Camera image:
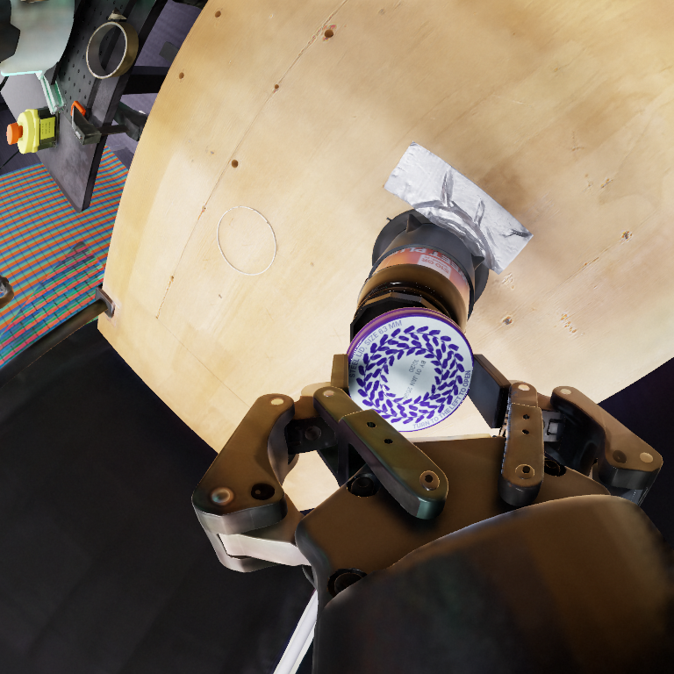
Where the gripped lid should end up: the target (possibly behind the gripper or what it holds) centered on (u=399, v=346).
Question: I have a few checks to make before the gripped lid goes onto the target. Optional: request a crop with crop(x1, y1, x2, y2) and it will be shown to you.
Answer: crop(240, 250, 510, 520)
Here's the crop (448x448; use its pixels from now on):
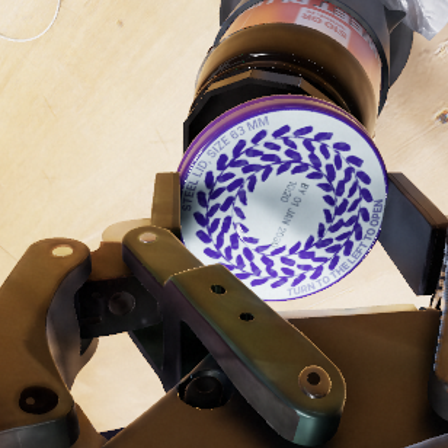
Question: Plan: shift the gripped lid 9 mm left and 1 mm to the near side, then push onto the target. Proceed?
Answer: Not yet. Tilt the gripped lid's back end 17° left and 17° to the far side, pivoting on its leading end. Then make that move, and guide it straight on.
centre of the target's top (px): x=265, y=159
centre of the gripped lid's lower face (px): x=281, y=200
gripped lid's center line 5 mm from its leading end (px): x=283, y=207
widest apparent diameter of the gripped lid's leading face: 217 px
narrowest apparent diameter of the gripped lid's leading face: 191 px
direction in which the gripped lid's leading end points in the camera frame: [0.02, -0.35, 0.94]
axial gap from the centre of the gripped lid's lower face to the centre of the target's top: 17 mm
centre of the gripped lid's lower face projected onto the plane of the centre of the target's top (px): x=290, y=170
